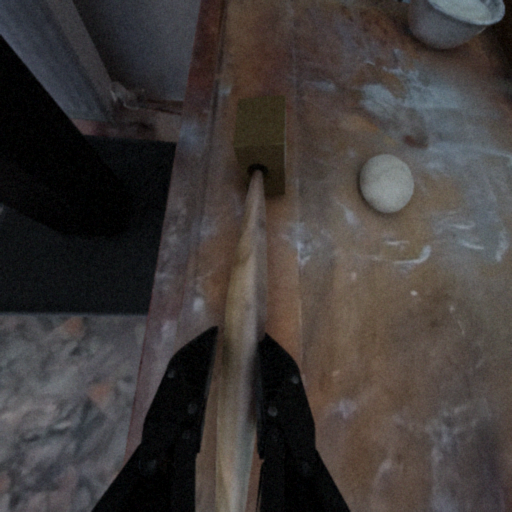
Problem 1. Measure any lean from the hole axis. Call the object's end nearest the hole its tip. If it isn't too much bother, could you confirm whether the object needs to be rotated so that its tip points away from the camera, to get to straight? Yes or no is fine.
Yes

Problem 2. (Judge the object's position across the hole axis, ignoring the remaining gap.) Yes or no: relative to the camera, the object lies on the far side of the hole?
No

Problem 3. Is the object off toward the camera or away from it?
toward
